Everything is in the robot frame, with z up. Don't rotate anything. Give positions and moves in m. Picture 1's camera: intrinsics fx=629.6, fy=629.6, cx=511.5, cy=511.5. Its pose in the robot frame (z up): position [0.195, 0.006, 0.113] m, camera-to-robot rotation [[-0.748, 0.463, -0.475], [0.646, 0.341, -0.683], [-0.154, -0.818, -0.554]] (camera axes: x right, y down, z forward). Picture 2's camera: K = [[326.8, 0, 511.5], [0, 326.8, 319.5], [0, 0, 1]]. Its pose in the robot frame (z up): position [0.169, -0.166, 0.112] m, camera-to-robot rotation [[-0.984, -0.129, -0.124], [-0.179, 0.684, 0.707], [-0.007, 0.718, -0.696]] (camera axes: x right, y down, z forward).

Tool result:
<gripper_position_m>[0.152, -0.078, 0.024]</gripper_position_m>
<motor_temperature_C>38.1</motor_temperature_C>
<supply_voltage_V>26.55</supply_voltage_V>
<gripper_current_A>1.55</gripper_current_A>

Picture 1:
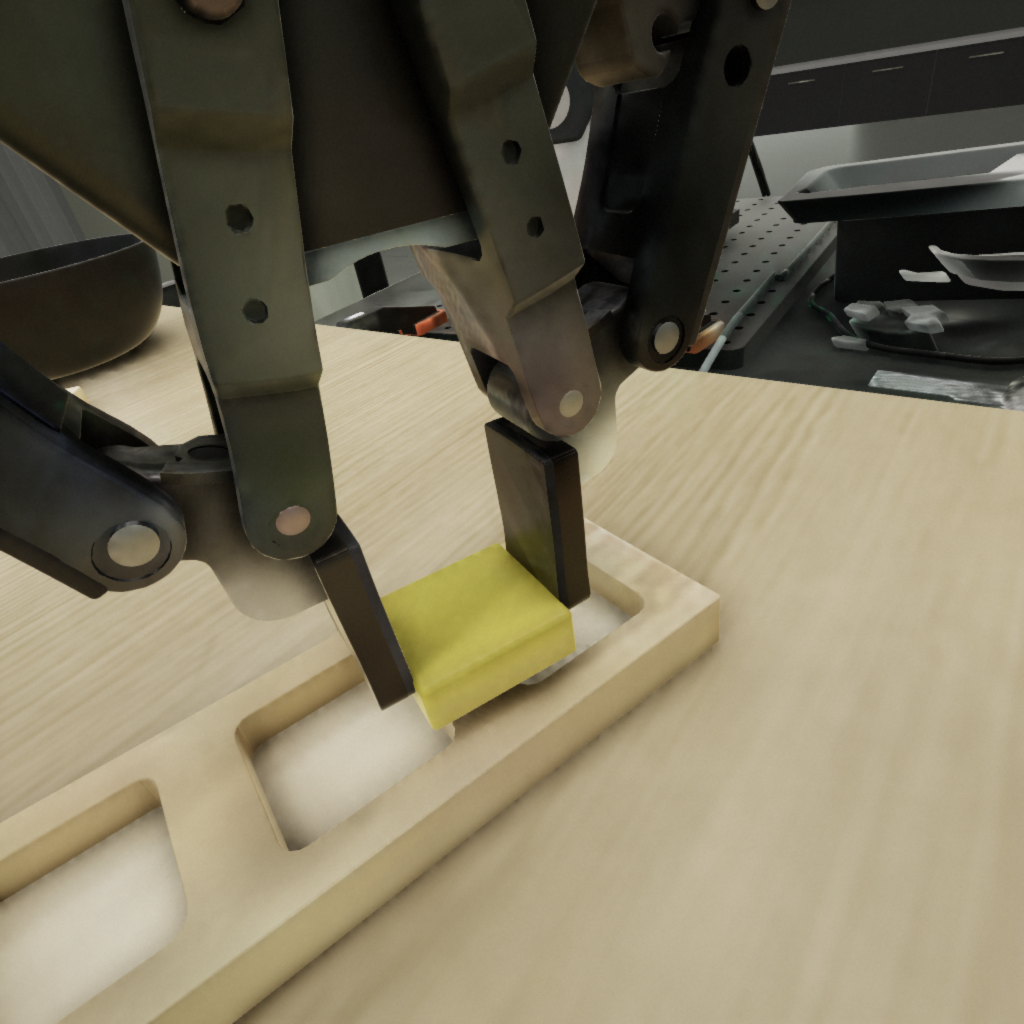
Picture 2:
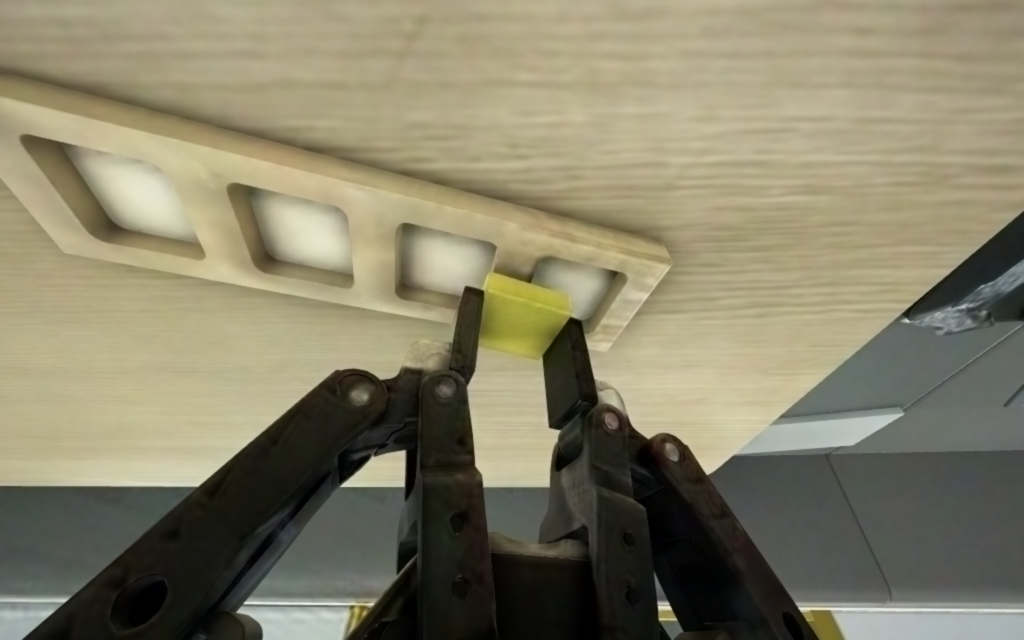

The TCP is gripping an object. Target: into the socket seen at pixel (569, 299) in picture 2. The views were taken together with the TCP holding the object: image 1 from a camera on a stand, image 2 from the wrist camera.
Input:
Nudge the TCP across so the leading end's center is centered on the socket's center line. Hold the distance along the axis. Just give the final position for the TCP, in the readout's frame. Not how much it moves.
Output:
[0.131, -0.082, 0.024]
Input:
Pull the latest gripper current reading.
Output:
1.55 A
